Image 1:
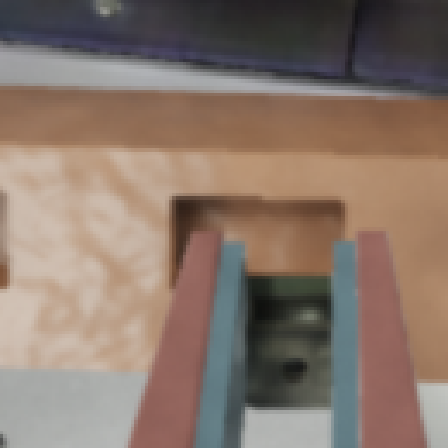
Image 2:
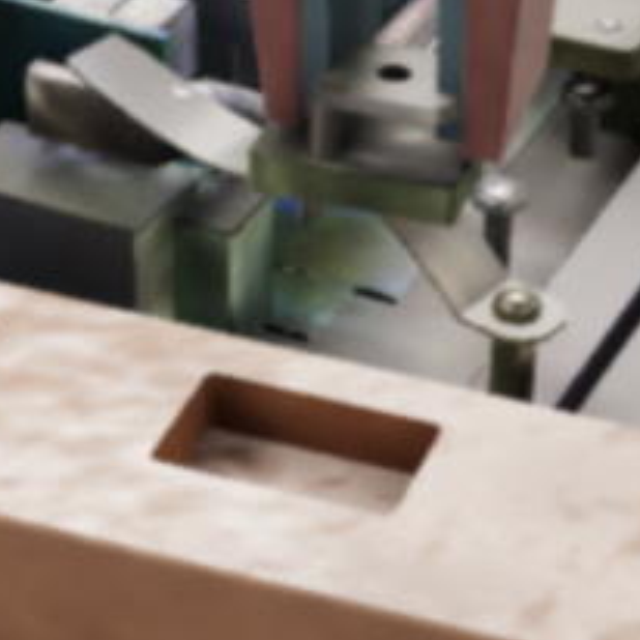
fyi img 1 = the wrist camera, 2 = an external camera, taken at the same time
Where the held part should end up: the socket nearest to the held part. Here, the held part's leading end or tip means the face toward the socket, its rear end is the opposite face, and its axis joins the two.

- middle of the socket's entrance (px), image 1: [256, 248]
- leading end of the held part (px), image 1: [278, 315]
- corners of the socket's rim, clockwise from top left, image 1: [169, 195], [345, 200], [341, 300], [170, 294]
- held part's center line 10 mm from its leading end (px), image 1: [275, 356]
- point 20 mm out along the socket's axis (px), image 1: [250, 315]
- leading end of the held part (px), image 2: [365, 180]
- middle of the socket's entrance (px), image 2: [297, 442]
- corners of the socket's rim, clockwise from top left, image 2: [208, 370], [444, 425], [391, 517], [146, 458]
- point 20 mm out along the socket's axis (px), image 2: [300, 294]
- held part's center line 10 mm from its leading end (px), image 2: [368, 99]
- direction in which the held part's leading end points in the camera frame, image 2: [-0.05, 0.80, 0.60]
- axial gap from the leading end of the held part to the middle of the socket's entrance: 31.4 mm
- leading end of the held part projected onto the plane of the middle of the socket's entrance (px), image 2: [356, 414]
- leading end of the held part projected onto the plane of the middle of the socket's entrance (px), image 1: [284, 208]

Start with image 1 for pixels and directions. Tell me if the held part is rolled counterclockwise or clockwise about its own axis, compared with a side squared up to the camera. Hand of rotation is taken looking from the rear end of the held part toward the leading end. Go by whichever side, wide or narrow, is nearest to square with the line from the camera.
counterclockwise

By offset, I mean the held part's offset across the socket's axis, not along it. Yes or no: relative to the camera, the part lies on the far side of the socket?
No

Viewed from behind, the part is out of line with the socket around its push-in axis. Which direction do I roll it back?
Clockwise

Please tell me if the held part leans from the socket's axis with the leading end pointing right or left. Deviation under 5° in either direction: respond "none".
none

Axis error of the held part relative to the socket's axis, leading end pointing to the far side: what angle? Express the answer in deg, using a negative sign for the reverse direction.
0

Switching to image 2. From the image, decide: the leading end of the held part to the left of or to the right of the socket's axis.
right

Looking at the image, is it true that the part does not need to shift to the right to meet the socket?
Yes

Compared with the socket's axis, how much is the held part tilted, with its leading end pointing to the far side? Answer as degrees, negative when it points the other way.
-1
